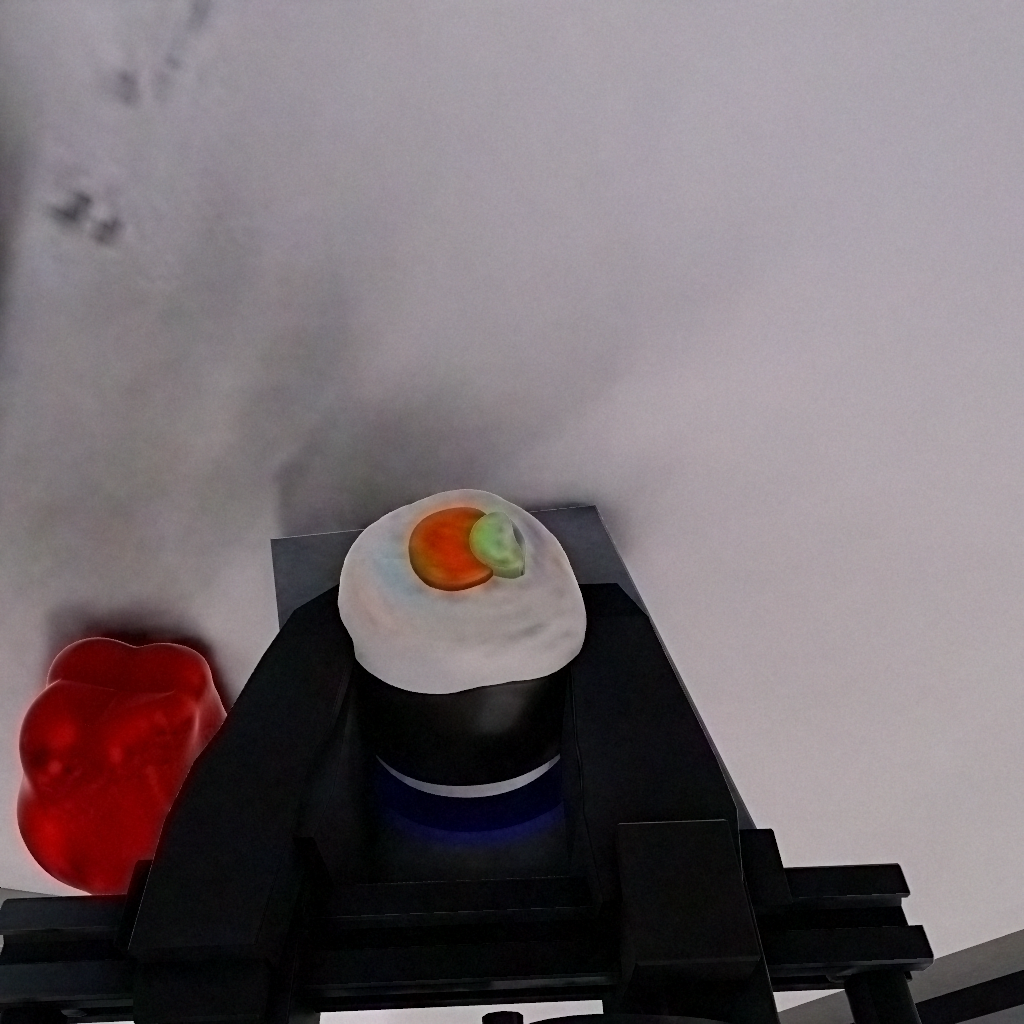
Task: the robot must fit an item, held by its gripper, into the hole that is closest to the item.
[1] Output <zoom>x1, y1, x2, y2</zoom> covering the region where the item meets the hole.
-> <zoom>130, 500, 580, 950</zoom>
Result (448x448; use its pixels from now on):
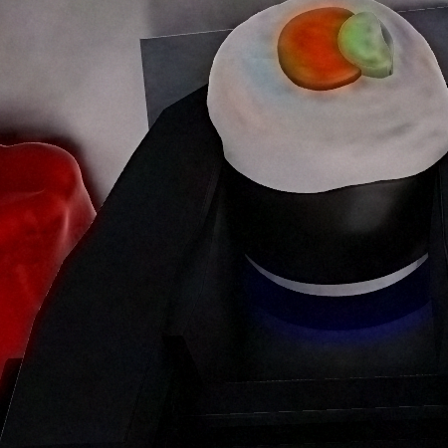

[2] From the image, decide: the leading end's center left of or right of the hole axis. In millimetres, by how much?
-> Left, 0.5 mm

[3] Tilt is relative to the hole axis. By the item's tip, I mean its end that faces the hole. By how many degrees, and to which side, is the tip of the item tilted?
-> 8° to the right

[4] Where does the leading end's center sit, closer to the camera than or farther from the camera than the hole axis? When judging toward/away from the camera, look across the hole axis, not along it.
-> Farther

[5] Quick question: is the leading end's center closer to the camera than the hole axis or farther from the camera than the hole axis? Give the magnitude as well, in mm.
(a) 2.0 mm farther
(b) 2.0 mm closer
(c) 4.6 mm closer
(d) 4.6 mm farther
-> a

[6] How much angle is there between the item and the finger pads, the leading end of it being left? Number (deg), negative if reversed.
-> 0

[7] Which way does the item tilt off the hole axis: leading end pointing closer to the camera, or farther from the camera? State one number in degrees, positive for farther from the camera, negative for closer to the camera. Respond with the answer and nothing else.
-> -1

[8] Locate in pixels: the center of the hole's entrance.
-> (338, 226)

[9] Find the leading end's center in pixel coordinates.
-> (339, 207)

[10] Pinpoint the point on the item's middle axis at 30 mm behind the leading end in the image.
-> (332, 82)

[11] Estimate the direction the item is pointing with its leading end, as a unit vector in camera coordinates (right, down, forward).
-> [-0.01, 0.74, 0.67]

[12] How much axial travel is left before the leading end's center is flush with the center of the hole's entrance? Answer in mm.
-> 2.5 mm

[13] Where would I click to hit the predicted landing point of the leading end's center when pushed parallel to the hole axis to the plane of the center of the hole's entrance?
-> (337, 215)

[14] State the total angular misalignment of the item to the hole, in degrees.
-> 8°
